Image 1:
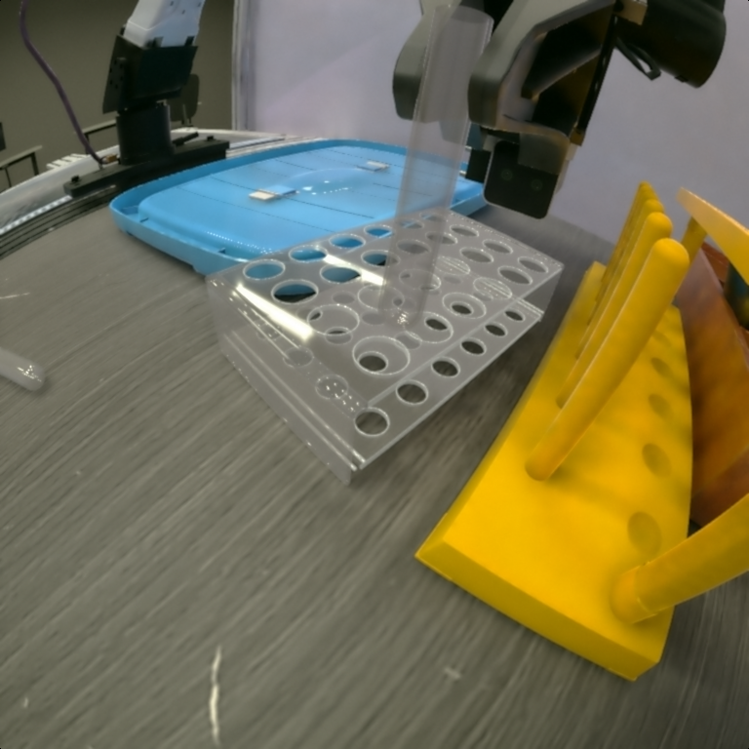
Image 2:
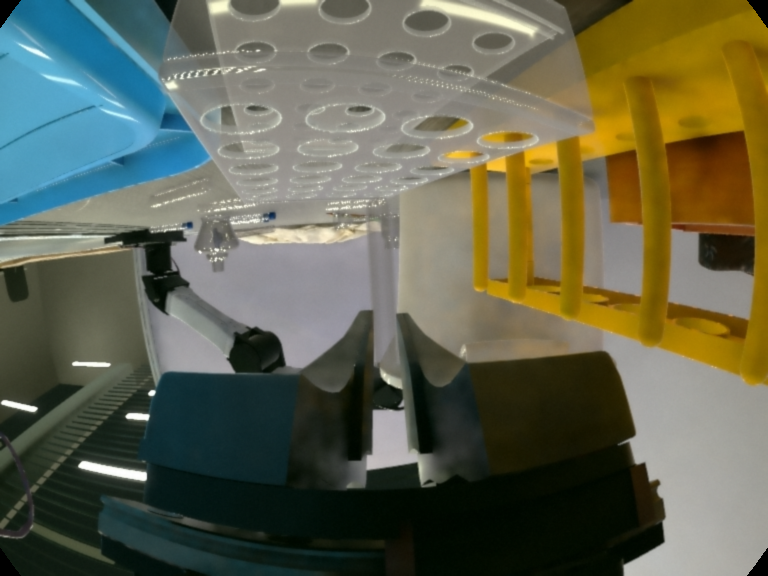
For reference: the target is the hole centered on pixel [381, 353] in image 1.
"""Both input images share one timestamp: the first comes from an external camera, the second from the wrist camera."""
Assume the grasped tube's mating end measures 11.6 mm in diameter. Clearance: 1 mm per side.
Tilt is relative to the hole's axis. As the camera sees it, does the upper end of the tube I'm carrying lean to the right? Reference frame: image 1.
Yes
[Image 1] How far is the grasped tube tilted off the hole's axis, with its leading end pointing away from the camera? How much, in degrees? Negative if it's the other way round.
-5
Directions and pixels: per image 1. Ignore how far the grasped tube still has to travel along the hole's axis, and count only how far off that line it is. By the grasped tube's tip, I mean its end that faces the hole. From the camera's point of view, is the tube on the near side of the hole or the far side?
The far side.
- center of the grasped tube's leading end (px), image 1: (396, 327)
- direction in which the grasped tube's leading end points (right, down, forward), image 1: [-0.15, 0.76, 0.63]
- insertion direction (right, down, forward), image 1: [-0.10, 0.71, 0.70]
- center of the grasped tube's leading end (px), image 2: (377, 196)
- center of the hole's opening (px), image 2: (378, 194)
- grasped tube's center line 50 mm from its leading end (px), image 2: (383, 305)
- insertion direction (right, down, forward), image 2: [-0.04, -0.99, -0.15]
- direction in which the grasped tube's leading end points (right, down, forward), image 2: [-0.05, -1.00, -0.05]
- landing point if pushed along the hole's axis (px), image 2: (377, 192)
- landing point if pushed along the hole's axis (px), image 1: (395, 333)
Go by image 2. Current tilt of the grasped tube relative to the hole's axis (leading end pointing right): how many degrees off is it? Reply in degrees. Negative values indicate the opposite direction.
-1
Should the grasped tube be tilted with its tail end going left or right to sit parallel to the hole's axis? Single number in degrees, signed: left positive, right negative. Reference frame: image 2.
+1
